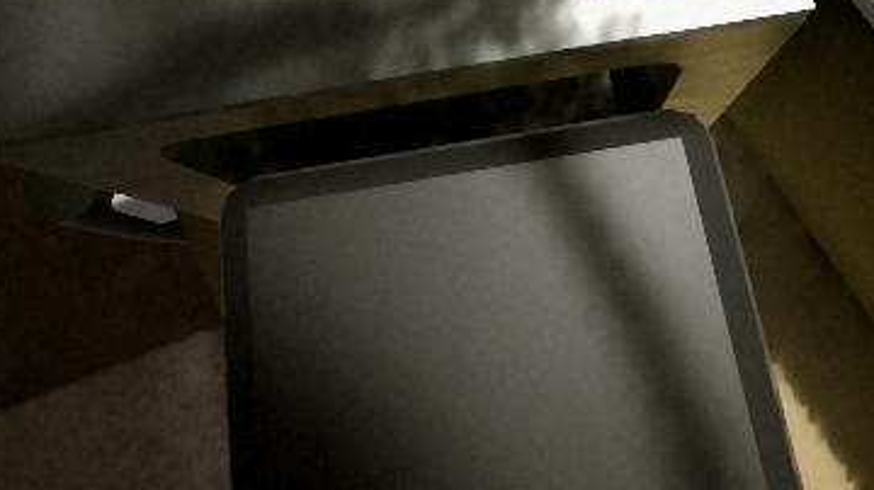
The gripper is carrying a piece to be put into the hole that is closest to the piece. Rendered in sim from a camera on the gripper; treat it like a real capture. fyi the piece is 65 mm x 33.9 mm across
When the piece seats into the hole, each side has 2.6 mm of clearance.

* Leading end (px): [468, 162]
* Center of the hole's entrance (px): [433, 134]
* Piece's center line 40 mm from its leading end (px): [513, 464]
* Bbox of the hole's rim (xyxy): [138, 57, 690, 190]
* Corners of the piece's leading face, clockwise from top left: [218, 175], [698, 96], [663, 151], [288, 213]
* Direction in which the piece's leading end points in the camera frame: [-0.15, -0.93, 0.35]
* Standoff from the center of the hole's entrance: 5.0 mm
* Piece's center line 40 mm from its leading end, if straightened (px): [511, 462]
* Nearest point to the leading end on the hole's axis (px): [437, 167]
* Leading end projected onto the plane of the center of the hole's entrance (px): [463, 128]
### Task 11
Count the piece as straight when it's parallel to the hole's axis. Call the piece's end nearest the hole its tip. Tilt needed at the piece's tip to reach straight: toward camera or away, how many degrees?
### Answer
Toward, 3°
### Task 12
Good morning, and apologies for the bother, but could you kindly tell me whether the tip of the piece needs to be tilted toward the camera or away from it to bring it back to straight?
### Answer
Toward
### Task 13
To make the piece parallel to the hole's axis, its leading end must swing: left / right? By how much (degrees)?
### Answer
0 degrees
